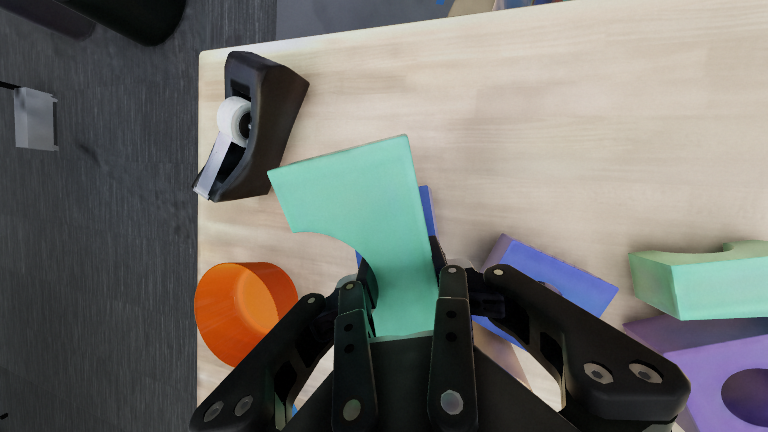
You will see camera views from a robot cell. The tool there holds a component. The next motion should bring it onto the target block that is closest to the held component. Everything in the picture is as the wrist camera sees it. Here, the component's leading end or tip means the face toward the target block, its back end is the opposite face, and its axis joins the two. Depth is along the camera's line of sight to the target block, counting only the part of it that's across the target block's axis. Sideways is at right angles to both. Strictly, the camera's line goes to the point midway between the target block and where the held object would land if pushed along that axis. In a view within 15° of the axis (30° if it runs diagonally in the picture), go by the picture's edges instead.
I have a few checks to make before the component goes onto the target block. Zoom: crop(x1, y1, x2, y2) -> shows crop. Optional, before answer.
crop(170, 70, 530, 430)
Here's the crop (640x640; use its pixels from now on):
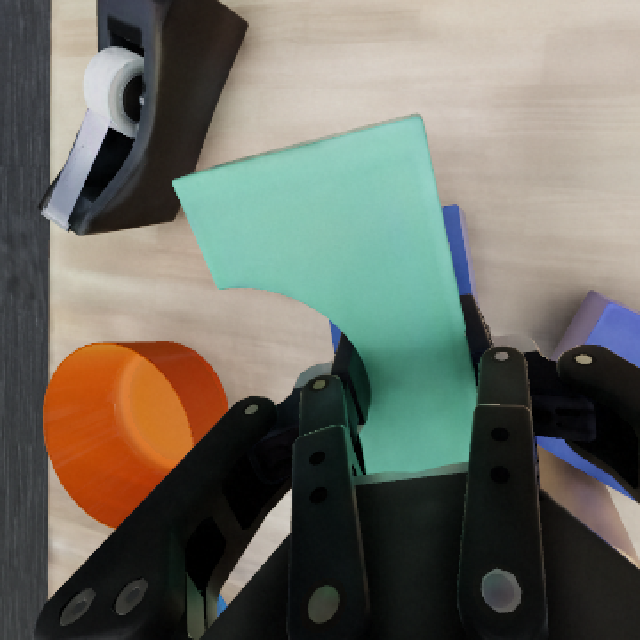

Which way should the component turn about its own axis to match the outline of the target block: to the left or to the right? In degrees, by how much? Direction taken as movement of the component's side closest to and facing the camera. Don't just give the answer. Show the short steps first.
Across its leading end, its midline runs from x=289, y=333 to x=459, y=301
Matched to the target block, that would run from x=288, y=331 to x=460, y=303
So it's rolled about 1° to the left
=> right, 1°

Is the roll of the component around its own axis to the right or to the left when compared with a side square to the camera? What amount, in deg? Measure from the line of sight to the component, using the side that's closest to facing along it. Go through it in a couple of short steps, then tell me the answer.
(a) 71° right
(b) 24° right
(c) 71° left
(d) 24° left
Across its leading end, its midline runs from x=289, y=333 to x=459, y=301
Square to the camera, that would run from x=284, y=301 to x=458, y=334
So it's rolled about 24° to the left
=> d

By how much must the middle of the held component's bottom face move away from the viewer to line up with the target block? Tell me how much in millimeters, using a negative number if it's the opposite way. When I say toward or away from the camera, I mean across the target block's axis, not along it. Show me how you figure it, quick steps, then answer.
Leading end at x=371, y=318, target block at x=393, y=291
Gap along the axis ≈ 33.3 mm
Pushed straight on, it lands at x=391, y=304
Its miss has a component of 8.9 px away from the viewer
Scale that way ≈ 1.9 px/mm
Offset = 8.9 / 1.9 = 4.7 mm
=> -4.7

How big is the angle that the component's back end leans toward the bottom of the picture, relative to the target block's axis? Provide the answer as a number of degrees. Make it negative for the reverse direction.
21

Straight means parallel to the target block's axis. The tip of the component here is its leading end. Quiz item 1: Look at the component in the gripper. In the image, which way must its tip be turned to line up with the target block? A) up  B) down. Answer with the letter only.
B

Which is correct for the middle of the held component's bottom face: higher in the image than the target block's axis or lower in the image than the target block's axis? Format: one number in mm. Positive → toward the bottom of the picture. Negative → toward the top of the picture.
5.1

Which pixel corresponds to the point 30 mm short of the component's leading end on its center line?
x=363, y=360

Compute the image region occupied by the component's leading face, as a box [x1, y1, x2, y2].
[224, 110, 487, 460]

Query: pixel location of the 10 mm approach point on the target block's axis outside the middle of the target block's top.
x=388, y=294

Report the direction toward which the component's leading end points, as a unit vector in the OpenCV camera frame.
[0.07, -0.36, 0.93]

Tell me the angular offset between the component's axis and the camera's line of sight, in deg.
30°

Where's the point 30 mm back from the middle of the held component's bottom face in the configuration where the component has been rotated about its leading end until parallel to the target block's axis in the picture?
x=345, y=335
